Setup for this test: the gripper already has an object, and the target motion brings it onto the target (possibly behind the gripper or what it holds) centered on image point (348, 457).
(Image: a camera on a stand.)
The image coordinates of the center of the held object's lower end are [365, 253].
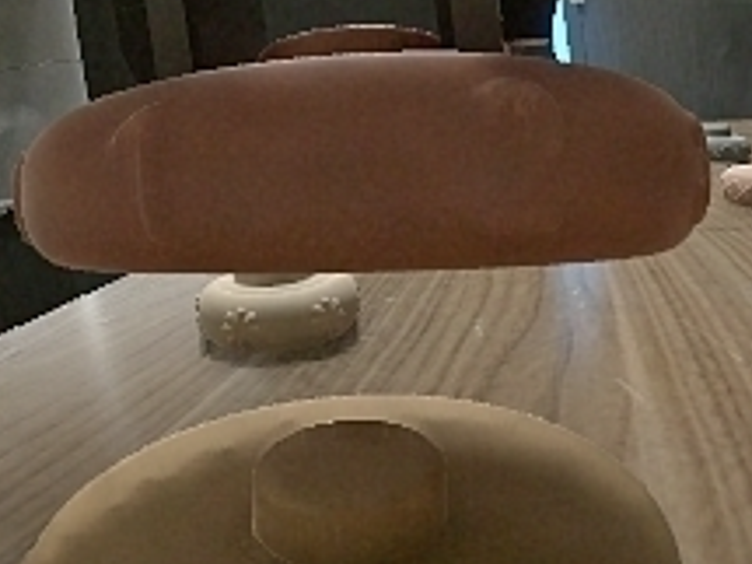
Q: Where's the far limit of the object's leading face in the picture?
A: [358, 245]
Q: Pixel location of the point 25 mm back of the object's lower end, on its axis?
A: [353, 60]
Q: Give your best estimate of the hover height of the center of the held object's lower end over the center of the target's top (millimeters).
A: 25.1 mm
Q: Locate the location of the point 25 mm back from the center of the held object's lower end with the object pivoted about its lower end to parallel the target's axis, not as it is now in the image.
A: [343, 56]
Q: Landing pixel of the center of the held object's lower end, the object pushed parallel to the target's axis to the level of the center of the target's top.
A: [374, 431]
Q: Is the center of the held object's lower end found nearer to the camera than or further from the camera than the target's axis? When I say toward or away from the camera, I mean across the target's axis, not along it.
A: Further
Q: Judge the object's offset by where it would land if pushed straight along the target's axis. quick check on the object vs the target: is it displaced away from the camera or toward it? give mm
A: away from the camera, 7.1 mm
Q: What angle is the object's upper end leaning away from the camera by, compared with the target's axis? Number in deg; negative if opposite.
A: 10
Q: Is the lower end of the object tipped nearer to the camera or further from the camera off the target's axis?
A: Nearer
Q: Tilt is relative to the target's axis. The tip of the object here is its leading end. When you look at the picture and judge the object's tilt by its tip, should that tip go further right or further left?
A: The tip should go further right.
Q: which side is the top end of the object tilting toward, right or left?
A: right
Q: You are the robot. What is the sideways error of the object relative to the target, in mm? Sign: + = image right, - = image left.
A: +3.5 mm
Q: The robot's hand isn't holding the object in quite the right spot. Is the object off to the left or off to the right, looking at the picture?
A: It's off to the right.
